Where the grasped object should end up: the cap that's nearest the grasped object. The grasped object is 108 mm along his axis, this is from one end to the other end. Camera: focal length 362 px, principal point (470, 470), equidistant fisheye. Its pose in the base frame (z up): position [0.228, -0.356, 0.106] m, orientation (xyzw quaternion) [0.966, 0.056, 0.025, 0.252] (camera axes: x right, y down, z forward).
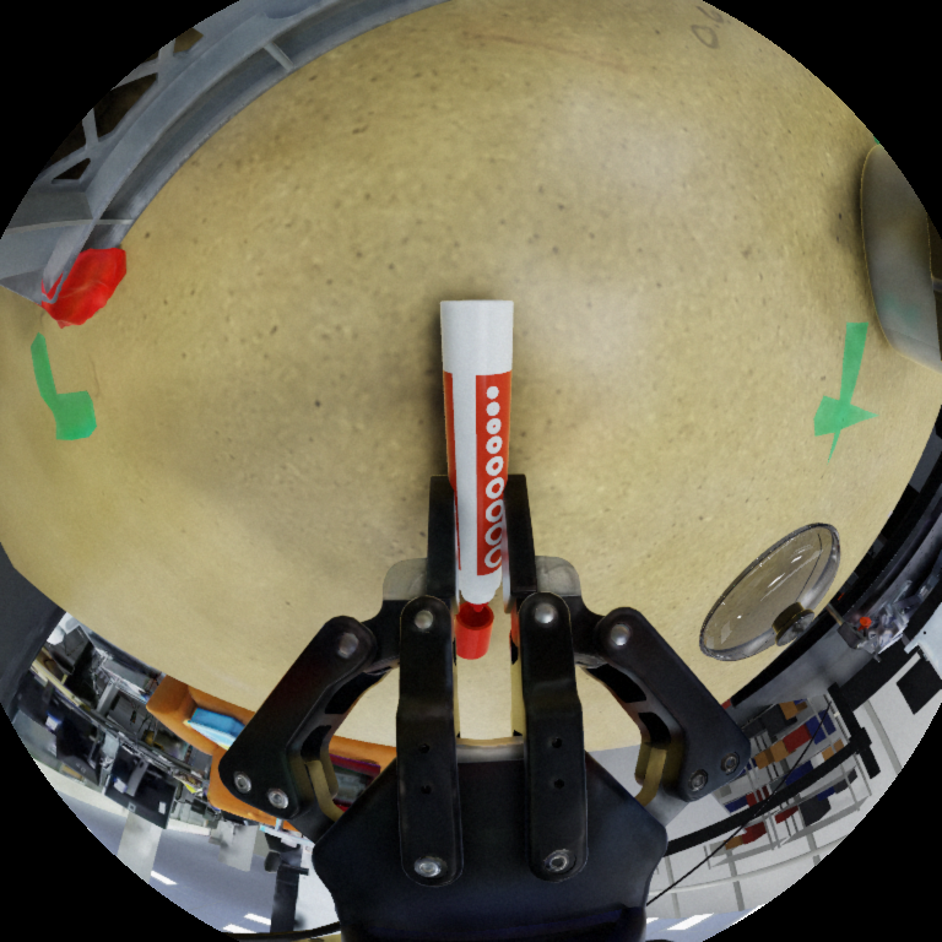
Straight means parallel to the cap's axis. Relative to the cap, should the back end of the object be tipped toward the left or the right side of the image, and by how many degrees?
Toward the right side, 6 degrees

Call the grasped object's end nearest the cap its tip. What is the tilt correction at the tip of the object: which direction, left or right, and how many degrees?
Left, 6°

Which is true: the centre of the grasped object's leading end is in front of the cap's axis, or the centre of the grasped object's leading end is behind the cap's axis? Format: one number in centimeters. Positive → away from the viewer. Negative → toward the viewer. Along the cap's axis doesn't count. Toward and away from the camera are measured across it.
-0.7

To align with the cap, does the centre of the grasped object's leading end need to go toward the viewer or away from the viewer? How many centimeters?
0.7 cm away

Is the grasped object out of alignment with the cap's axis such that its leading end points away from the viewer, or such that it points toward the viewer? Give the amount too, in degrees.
1° toward

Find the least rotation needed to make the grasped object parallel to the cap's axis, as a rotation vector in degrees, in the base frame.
[2, 0, -6]

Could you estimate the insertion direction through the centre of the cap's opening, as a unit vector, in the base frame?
[0.03, -1.00, 0.00]
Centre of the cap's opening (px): (474, 614)
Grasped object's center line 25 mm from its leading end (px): (478, 561)
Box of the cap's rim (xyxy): [459, 603, 490, 627]
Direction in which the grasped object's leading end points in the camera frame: [0.01, 0.89, 0.47]
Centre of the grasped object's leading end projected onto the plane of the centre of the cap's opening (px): (475, 627)
